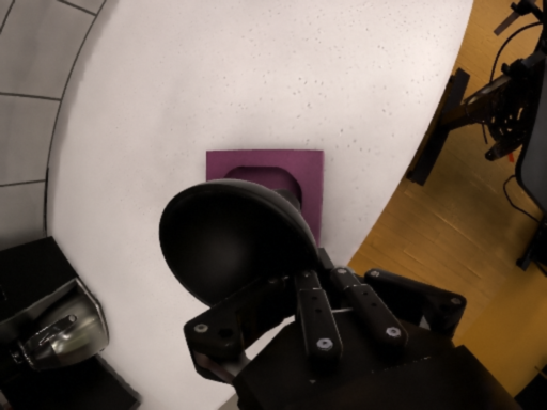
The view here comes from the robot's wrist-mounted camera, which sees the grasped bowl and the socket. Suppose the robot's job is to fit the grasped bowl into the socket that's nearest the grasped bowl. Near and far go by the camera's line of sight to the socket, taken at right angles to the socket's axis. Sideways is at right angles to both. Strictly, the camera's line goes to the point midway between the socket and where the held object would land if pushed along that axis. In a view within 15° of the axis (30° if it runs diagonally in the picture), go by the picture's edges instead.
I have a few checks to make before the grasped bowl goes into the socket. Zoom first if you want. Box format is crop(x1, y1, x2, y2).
crop(190, 100, 370, 280)
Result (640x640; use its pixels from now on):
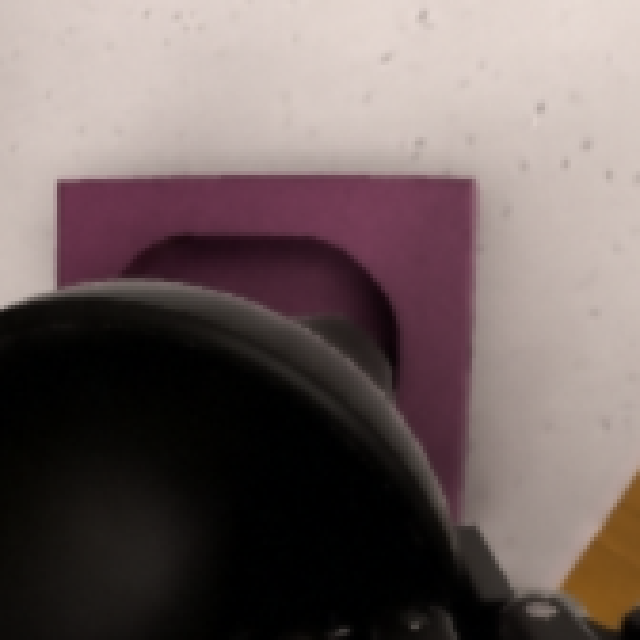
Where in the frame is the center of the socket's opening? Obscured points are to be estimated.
(239, 394)
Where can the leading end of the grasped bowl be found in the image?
(239, 437)
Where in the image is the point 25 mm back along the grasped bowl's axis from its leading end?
(206, 492)
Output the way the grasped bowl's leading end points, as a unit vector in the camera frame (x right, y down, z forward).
[0.25, -0.43, 0.87]
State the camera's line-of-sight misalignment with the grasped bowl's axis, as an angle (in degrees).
36
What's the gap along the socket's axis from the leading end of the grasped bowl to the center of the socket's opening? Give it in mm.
Hard to tell at this size: roughly 1 to 24 mm. A closer look would help.
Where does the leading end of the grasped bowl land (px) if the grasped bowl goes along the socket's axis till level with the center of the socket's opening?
(255, 427)
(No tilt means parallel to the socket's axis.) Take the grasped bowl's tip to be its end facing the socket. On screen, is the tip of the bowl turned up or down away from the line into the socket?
up
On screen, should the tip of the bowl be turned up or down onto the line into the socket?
down
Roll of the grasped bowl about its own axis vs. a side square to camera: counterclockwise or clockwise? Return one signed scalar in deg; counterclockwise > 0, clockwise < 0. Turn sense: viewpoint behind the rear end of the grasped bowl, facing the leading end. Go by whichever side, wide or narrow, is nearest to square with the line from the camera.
+27
